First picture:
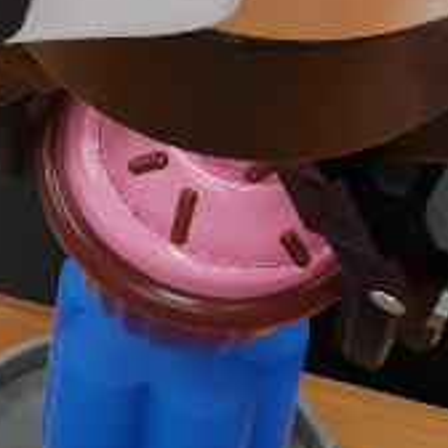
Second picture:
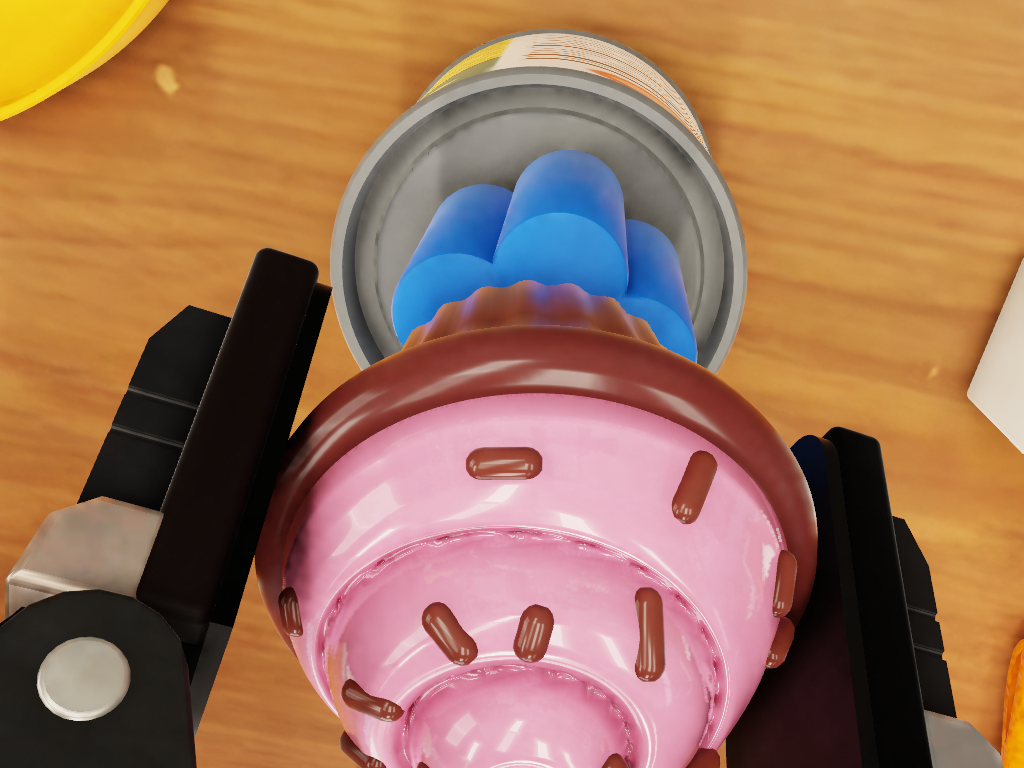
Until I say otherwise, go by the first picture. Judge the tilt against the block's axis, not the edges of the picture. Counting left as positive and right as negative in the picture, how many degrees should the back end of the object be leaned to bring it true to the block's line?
4.2°

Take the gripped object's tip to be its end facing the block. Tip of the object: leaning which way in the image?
Left

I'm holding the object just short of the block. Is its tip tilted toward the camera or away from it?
Away from the camera.
